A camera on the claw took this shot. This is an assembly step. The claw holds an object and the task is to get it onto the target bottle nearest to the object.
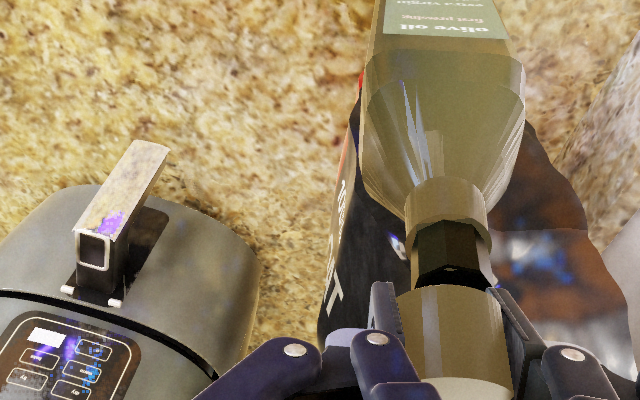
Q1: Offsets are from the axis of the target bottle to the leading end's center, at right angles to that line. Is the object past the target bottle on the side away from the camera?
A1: No

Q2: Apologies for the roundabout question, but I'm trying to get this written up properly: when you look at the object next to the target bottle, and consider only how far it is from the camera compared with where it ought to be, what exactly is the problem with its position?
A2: It's too close to the camera

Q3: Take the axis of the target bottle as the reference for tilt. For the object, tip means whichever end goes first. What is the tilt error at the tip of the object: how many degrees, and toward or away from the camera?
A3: 14° toward the camera

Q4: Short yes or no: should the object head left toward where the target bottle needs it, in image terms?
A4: No
